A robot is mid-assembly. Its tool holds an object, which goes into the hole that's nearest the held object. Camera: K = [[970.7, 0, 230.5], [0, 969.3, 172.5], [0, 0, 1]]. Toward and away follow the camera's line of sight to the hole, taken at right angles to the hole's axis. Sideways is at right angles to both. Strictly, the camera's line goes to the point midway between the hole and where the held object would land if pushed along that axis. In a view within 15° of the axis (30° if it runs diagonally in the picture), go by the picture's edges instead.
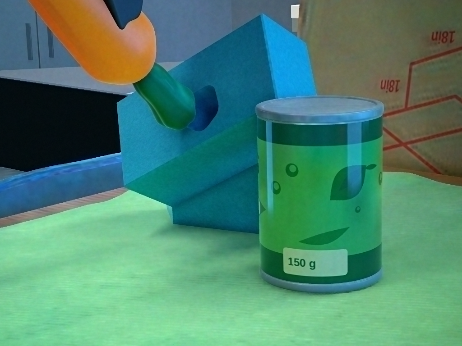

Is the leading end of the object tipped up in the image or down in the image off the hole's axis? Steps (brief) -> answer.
Leading end at x=185, y=119
50 mm back along its center line: x=109, y=33
If it were straight, that would be at x=90, y=71
The difference has a component of 42.4 px up in the image
At about 2.83 px/mm, that's 42.4 / 2.83 = 15.0 mm
Its back end leans asin(15.0 / 50) = 17° that way, so its leading end points down in the image
=> Down
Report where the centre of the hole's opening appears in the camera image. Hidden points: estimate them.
x=200, y=108
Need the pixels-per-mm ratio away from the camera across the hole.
1.7
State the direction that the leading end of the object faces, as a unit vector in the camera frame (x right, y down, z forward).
[0.51, 0.58, 0.63]
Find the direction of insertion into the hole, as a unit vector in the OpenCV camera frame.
[0.63, 0.30, 0.71]
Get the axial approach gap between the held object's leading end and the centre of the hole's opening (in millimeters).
4.7 mm
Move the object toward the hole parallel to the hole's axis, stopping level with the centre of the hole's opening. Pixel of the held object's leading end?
x=193, y=123
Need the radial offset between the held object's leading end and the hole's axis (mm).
6.7 mm
